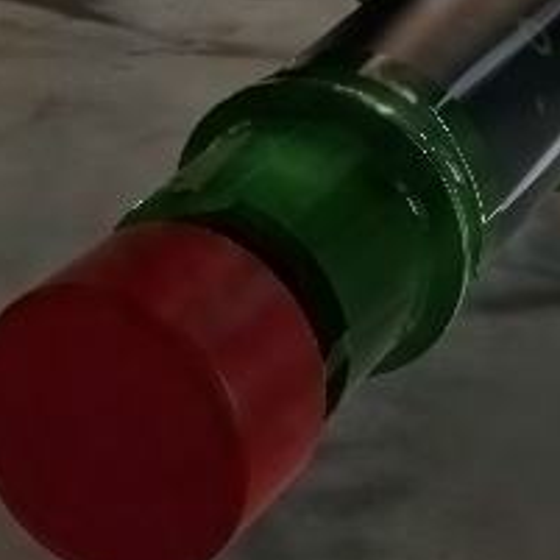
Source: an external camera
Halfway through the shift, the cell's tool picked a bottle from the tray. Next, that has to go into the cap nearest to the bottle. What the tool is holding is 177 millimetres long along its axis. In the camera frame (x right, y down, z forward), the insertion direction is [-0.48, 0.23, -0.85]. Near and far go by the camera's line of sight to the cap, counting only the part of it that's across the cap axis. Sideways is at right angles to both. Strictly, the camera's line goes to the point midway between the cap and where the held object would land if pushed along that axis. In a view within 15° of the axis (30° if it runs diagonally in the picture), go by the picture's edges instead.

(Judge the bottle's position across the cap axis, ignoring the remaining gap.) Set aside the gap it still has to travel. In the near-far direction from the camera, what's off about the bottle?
It's too near the camera.

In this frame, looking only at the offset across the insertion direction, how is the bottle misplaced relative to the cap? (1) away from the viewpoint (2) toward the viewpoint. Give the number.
2

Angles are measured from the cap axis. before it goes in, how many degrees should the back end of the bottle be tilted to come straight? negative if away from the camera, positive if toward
-4°

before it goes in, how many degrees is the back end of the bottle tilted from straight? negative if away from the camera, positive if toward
+4°

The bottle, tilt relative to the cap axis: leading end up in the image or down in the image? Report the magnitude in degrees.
2 deg down

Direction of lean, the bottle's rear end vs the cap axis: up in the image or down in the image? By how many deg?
2 deg up

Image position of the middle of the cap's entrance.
(188, 364)

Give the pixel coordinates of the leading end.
(219, 321)

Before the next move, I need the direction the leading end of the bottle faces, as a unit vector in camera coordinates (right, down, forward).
[-0.49, 0.29, -0.82]

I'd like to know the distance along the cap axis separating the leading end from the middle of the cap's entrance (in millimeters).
3.9

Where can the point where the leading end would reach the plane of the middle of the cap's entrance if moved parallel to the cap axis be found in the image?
(196, 341)
